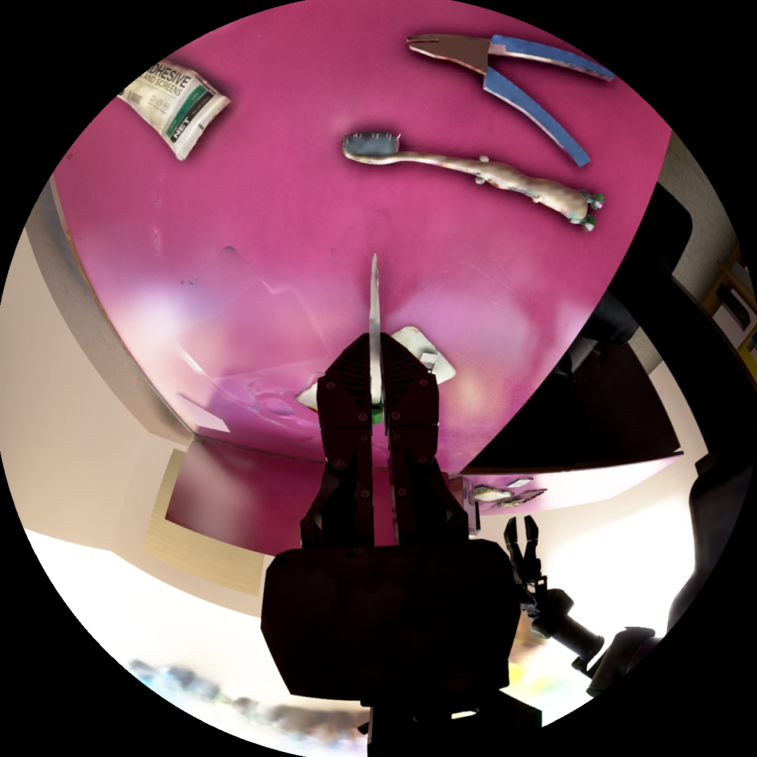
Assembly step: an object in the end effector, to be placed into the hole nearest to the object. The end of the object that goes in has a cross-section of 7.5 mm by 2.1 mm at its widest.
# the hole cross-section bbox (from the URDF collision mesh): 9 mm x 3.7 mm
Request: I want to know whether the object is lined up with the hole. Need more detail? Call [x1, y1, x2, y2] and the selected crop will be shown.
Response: [330, 350, 430, 450]
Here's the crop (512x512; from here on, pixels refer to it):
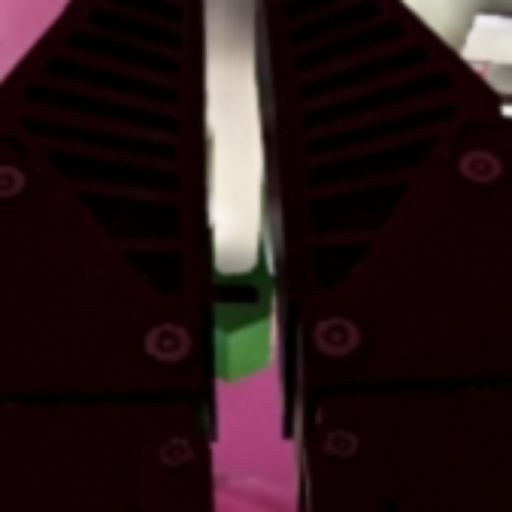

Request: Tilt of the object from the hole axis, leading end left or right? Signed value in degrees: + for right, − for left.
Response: 0

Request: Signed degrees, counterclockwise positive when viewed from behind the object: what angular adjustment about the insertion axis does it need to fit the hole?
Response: -8

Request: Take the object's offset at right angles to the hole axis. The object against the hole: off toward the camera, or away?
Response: away

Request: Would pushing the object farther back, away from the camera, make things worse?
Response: Yes
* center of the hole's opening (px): (231, 293)
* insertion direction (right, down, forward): [-0.01, 0.64, 0.77]
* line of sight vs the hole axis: 33 degrees
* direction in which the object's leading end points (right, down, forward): [-0.01, 0.64, 0.77]
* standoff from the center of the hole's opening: 1.5 mm
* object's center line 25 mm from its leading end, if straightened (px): (234, 179)
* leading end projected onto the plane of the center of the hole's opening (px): (234, 273)
